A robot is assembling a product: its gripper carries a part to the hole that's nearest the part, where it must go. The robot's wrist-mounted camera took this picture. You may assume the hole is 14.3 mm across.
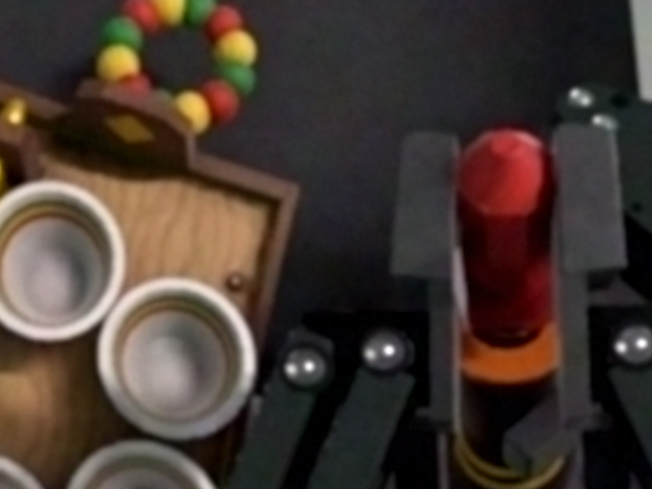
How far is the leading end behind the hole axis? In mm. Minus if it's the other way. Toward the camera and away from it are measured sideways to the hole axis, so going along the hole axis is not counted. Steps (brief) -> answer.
Leading end at (508, 305), hole at (504, 313)
Gap along the axis ≈ 8.3 mm
Pushed straight in, it lands at (509, 330)
Its miss has a component of 17.2 px toward the viewer
Scale that way ≈ 4.68 px/mm
Offset = 17.2 / 4.68 = 3.7 mm
Answer: -3.7
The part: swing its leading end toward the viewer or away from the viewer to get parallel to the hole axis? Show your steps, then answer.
If it were straight, the part would be seen about 33° from end-on
It's seen about 26° from end-on
Its tail end leans 33 - 26 = 7° toward the viewer, so its leading end points away from the viewer
Answer: Toward
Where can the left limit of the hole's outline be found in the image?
(464, 314)
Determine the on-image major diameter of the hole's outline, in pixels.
81 px
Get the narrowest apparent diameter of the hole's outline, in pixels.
68 px
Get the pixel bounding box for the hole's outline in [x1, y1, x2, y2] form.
[464, 280, 545, 348]
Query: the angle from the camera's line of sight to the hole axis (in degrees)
32°
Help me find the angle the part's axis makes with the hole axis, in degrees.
7°
